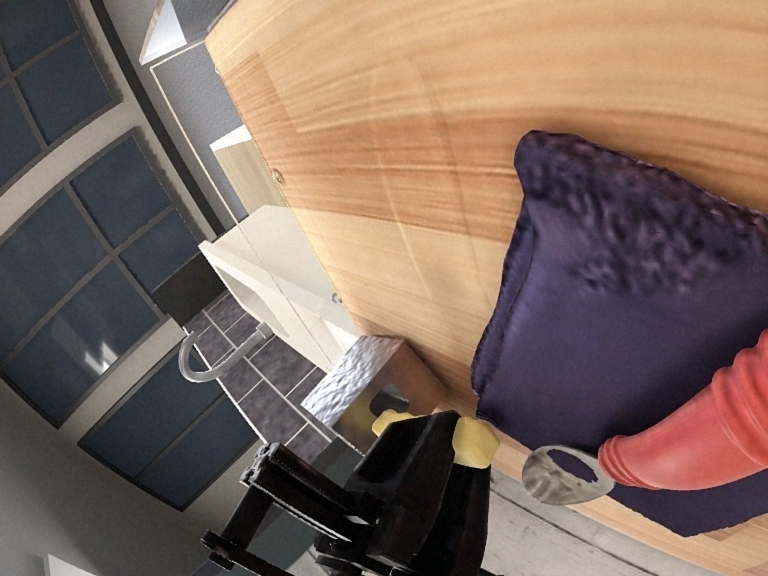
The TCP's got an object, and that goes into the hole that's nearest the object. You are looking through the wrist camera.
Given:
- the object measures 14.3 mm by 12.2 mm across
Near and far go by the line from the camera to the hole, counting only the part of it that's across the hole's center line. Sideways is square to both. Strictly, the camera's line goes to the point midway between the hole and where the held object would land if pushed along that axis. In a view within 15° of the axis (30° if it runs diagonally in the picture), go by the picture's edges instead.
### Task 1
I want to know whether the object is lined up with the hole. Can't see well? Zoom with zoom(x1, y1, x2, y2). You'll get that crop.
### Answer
zoom(340, 340, 500, 500)
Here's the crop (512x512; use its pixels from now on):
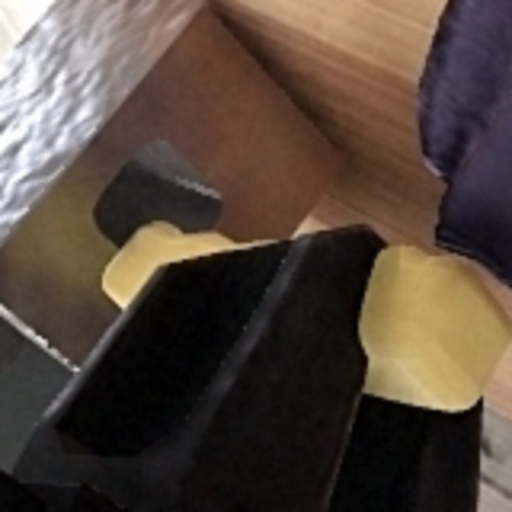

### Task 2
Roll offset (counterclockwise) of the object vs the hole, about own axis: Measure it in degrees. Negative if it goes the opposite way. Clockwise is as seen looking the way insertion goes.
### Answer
-2

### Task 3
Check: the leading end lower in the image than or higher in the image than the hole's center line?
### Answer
lower

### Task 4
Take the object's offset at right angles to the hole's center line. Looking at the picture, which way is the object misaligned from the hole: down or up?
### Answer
Down

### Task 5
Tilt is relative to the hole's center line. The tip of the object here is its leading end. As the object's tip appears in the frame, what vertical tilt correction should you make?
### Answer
Tip tilted up
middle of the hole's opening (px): (159, 210)
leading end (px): (148, 280)
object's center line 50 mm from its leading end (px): (438, 331)
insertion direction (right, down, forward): [-0.49, 0.06, 0.87]
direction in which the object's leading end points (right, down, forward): [-0.54, 0.20, 0.82]
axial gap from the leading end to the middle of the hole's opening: 3.3 mm
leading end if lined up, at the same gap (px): (172, 216)
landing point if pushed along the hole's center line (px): (135, 273)
